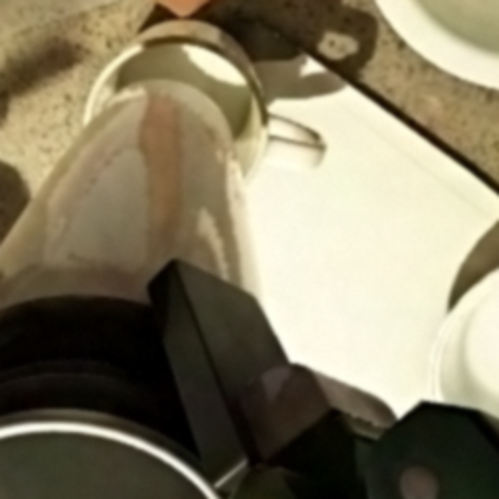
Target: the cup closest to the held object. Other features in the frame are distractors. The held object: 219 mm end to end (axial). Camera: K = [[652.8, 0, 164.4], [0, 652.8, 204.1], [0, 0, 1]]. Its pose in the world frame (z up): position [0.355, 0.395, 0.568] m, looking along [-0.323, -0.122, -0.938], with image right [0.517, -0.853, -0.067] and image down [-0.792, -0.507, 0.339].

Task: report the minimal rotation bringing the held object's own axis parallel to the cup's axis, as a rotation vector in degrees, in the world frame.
[-1, 1, 0]
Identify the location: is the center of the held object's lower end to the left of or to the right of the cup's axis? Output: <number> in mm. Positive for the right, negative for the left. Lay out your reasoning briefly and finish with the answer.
Leading end at (159, 153), cup at (175, 131)
Gap along the axis ≈ 27.7 mm
Pushed straight in, it lands at (163, 139)
Its miss has a component of 11.7 px to the left
Scale that way ≈ 1.98 px/mm
Offset = 11.7 / 1.98 = 5.9 mm
=> -5.9
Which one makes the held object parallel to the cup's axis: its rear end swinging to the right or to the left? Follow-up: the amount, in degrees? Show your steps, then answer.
Leading end at (159, 153)
50 mm back along its center line: (151, 189)
If it were straight, that would be at (150, 187)
The difference has a component of 1.7 px to the right
At about 2.53 px/mm, that's 1.7 / 2.53 = 0.7 mm
Its rear end leans asin(0.7 / 50) = 1° that way, so its leading end points to the left
=> 1° left
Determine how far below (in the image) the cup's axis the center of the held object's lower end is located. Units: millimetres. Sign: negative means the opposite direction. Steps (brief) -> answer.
Leading end at (159, 153), cup at (175, 131)
Gap along the axis ≈ 27.7 mm
Pushed straight in, it lands at (163, 139)
Its miss has a component of 8.2 px toward the bottom of the picture
Scale that way ≈ 1.94 px/mm
Offset = 8.2 / 1.94 = 4.2 mm
=> 4.2
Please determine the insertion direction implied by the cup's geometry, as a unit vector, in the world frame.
[0.00, 0.00, -1.00]
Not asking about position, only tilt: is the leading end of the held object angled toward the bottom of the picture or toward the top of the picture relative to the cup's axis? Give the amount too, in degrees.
1° up
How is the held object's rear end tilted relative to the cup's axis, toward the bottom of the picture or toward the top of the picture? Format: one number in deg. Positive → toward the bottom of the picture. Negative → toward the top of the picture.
1
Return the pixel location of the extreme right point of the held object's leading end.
(234, 154)
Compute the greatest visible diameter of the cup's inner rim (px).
170
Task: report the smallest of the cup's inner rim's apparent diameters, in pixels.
165
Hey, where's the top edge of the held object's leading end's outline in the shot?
(159, 78)
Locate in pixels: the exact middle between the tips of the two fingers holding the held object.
(72, 386)
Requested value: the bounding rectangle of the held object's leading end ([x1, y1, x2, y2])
[85, 78, 234, 222]
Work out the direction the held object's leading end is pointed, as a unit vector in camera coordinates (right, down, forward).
[0.05, -0.36, 0.93]
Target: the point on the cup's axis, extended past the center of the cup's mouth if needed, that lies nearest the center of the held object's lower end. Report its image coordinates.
(172, 145)
